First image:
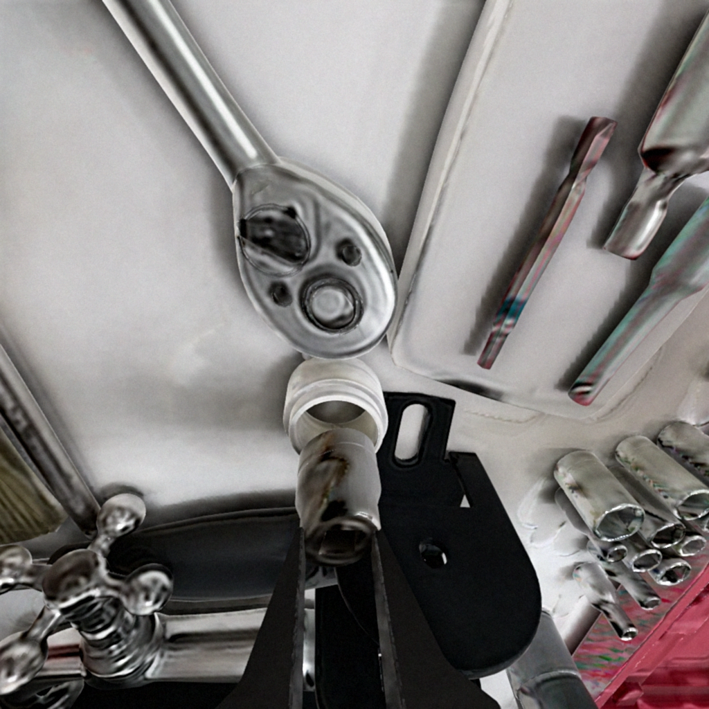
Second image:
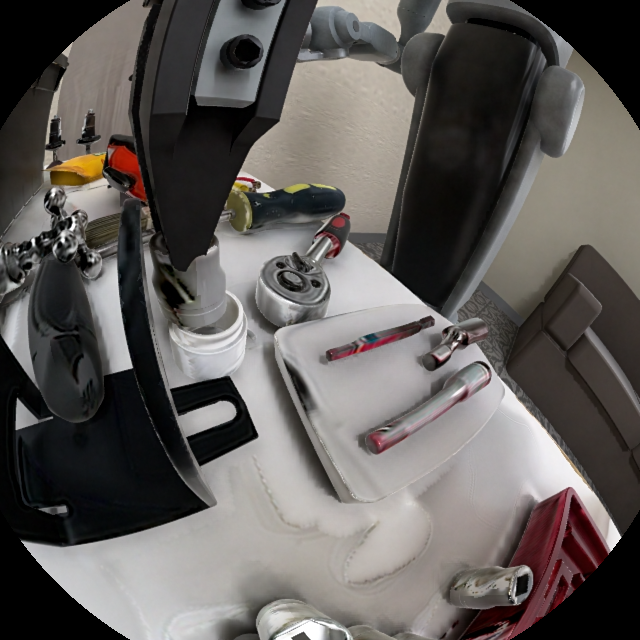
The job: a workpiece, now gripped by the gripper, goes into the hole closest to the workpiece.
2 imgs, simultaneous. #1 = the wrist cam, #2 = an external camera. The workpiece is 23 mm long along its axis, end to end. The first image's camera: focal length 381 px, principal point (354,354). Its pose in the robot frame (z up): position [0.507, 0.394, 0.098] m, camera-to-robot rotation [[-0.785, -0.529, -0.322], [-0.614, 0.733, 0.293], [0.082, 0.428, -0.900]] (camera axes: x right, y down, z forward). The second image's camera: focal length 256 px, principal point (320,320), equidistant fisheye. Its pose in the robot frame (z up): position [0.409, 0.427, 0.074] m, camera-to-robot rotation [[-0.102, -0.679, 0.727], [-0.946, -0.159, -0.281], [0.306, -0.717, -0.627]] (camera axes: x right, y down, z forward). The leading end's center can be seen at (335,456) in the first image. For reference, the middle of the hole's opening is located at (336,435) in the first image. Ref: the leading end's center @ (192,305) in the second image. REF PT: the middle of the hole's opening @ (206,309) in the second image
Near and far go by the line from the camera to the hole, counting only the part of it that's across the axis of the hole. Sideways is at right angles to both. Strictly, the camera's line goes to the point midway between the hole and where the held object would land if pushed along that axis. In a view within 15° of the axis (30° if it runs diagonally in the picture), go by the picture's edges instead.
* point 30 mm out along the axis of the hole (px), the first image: (342,536)
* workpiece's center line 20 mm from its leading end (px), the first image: (339,526)
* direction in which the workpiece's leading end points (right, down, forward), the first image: [-0.08, -0.49, 0.87]
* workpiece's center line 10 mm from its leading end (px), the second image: (190,278)
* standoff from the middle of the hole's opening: 2.7 mm
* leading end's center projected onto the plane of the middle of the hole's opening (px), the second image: (193,312)
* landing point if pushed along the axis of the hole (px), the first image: (335,449)

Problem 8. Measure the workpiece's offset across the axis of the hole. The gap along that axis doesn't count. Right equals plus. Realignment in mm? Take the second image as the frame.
4.4 mm

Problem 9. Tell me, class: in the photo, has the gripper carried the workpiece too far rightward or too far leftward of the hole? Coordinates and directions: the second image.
It has carried it too far leftward.

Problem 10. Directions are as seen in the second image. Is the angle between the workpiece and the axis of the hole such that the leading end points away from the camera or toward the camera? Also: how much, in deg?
away, 1 degree

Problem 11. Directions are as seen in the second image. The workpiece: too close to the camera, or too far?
Too close

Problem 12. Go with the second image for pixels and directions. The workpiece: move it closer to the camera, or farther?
Farther

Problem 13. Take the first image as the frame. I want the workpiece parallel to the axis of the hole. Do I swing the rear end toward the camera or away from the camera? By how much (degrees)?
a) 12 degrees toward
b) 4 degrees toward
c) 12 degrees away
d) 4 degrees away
b
